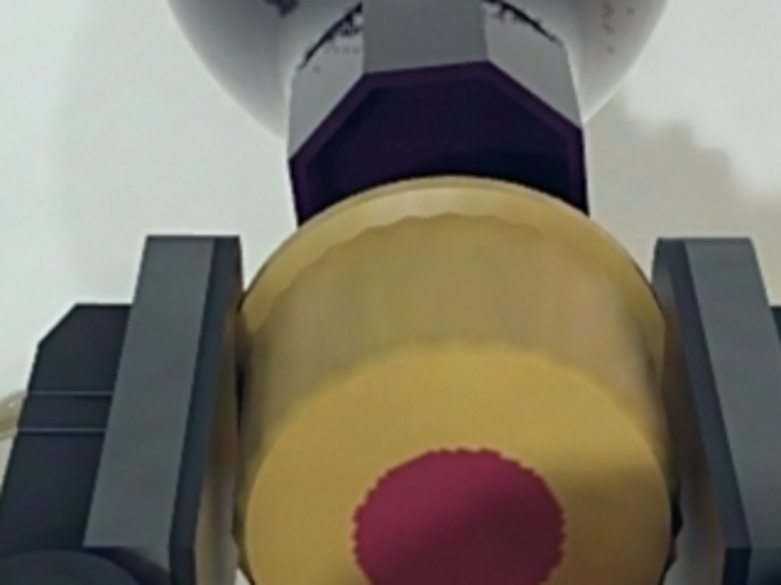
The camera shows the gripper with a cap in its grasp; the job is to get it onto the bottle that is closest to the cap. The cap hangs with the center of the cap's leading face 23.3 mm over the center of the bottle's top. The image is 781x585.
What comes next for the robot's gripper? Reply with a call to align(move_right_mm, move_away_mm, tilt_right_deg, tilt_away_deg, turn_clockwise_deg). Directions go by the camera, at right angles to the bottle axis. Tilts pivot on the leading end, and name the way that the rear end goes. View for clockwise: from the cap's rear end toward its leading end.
align(0.3, -2.5, 0, 0, 0)
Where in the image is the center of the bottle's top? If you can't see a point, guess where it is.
(441, 201)
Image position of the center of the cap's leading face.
(448, 377)
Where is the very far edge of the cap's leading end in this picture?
(459, 557)
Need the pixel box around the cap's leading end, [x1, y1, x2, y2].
[226, 177, 670, 556]
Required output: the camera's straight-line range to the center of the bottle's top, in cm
17.7 cm
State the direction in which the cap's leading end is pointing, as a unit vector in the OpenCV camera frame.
[-0.04, -0.50, 0.87]
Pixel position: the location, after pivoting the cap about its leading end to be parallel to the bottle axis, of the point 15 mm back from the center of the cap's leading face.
(455, 494)
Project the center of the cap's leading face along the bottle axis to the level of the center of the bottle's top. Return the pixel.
(439, 228)
